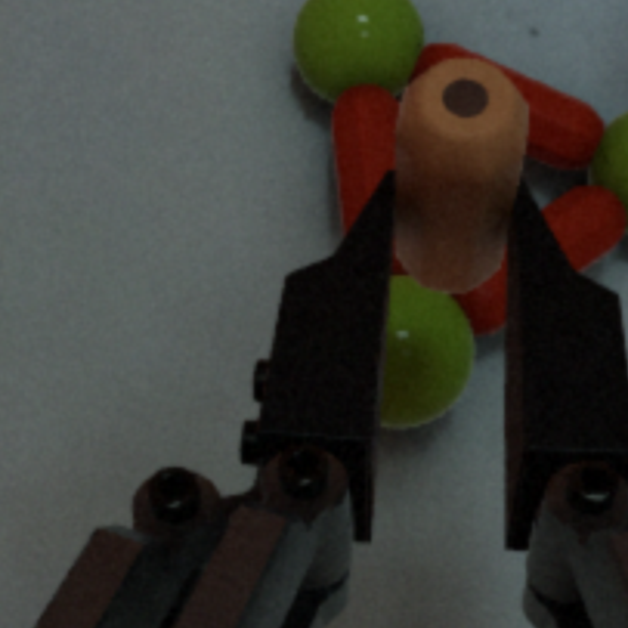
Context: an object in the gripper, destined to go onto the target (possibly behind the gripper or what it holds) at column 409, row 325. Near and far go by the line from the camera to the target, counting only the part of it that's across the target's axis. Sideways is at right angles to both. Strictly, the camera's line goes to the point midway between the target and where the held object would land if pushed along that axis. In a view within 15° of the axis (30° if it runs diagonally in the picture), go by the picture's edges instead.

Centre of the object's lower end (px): [442, 313]
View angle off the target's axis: 22°
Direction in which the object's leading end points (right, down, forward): [-0.05, 0.53, 0.84]
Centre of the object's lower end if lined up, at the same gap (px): [424, 289]
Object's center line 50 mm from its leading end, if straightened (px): [501, 197]
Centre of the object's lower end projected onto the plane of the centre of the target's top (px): [425, 347]
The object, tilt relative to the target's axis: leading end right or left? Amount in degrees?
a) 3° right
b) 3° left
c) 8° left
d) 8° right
d
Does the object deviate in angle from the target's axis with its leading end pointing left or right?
Right
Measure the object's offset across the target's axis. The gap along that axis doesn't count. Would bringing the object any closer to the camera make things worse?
Yes
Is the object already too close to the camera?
Yes
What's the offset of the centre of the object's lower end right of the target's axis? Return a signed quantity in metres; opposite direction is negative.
0.0051
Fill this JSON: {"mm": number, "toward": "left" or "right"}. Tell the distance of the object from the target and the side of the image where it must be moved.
{"mm": 5.1, "toward": "left"}
